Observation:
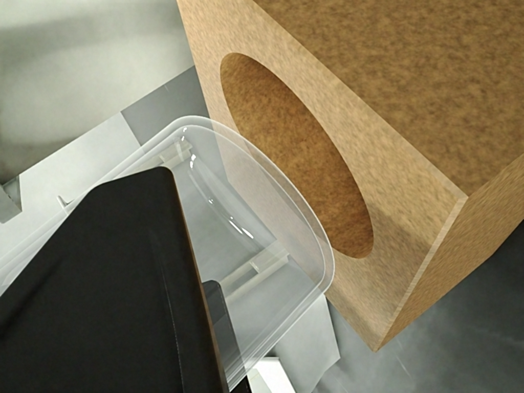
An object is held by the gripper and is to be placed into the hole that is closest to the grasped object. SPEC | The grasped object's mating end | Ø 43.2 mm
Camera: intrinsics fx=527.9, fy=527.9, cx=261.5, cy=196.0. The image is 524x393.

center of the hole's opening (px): (290,160)
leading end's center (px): (258,197)
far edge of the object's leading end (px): (235,214)
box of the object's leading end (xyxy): [186, 110, 340, 275]
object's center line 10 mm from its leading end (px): (221,231)
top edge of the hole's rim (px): (221,62)
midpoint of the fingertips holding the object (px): (167,246)
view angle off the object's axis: 72°
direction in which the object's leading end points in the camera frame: [0.70, -0.64, 0.32]
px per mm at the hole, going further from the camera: 1.6
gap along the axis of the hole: 7 mm
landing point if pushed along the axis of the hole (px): (286,177)

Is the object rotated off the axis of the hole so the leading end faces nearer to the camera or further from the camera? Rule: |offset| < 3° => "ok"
further

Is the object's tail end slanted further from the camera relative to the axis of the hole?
no

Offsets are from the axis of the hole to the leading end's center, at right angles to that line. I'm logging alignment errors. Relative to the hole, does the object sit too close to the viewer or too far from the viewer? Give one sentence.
It sits too far from the viewer.

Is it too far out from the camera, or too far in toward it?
Too far out from the camera, 8 mm.

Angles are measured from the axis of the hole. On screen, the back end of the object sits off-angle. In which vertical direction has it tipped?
Down

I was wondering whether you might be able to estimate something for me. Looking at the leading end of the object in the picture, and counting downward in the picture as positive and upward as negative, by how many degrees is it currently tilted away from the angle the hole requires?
-7°
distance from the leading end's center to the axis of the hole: 9 mm
